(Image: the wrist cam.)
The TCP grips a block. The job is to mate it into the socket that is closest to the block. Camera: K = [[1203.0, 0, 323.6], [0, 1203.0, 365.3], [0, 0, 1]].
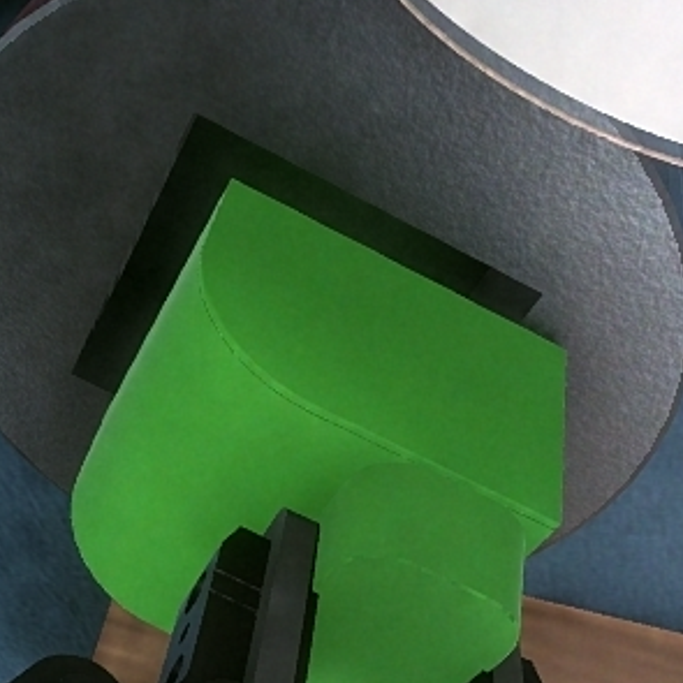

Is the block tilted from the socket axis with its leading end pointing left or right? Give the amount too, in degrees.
left, 0.3 degrees

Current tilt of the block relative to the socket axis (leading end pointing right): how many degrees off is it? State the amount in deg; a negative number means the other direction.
-0.3

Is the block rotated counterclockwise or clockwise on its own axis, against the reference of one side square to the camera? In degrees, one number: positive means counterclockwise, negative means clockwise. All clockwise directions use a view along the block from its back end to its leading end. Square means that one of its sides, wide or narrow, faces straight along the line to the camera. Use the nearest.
-15.6

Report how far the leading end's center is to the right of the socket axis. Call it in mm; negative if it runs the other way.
7.4

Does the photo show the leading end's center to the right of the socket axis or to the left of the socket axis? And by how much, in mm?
right, 7.4 mm

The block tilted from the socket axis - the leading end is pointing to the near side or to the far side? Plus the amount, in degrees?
near side, 1.4 degrees

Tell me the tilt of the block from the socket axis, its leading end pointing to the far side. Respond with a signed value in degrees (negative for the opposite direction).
-1.4

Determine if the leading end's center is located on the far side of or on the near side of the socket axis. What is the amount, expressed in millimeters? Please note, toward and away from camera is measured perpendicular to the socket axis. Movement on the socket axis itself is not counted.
far side, 6.2 mm

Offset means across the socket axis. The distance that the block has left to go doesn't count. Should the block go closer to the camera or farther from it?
Closer

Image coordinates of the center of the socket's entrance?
(290, 336)

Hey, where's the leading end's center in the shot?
(320, 384)

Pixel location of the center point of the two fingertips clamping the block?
(366, 630)

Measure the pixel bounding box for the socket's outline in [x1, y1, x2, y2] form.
[70, 111, 543, 513]

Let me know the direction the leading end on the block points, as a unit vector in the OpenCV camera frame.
[0.17, -0.65, 0.74]

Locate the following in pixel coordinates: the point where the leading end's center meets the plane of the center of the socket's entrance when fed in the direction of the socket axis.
(323, 374)
